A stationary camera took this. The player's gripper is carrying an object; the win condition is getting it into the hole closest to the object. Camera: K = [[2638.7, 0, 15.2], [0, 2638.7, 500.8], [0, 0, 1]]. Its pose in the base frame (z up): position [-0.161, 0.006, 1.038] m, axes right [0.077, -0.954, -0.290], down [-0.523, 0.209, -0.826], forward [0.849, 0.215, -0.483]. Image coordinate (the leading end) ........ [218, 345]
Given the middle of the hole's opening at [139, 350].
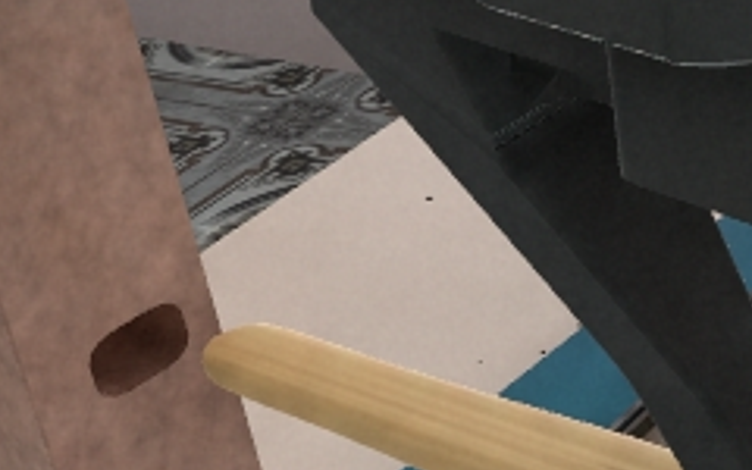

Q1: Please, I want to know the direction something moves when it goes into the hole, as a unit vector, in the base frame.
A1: [0.77, 0.63, 0.00]
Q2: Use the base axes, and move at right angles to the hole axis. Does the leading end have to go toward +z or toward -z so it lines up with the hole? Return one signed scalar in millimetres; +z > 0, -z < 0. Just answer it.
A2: 0.9
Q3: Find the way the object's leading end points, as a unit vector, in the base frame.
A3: [0.77, 0.64, 0.01]
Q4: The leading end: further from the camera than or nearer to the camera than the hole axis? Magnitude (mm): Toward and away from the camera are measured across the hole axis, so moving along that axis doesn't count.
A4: Further, 4.9 mm
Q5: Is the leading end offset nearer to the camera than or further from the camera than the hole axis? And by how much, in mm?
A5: Further, 4.9 mm
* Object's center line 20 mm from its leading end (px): [336, 388]
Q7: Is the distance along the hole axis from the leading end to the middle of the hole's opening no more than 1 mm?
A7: No
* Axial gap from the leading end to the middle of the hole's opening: 6.7 mm
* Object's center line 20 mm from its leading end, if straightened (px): [334, 388]
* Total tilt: 1°
